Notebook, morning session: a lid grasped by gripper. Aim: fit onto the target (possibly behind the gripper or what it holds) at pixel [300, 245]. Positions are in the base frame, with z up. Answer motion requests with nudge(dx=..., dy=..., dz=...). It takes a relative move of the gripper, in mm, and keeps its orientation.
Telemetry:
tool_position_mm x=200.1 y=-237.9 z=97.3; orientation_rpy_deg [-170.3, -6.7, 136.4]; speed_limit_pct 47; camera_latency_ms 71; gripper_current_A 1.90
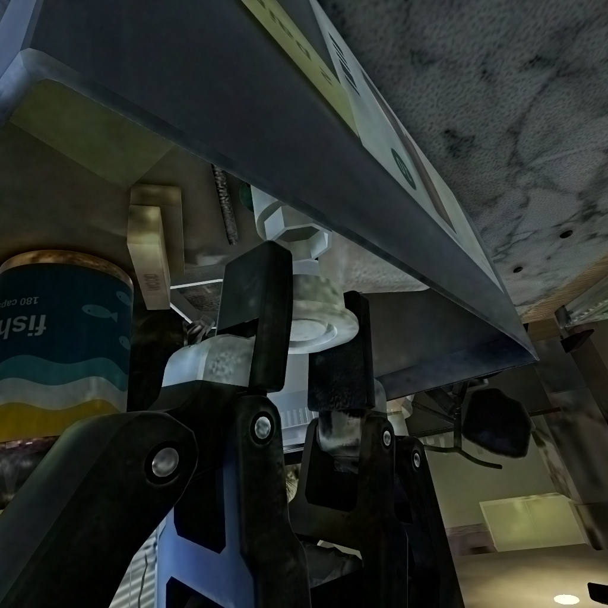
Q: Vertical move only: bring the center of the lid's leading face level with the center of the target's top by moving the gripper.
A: nudge(dx=0.0, dy=0.0, dz=-19.8)

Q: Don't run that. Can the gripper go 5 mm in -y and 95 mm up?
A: nudge(dx=0.0, dy=-5.0, dz=95.0)
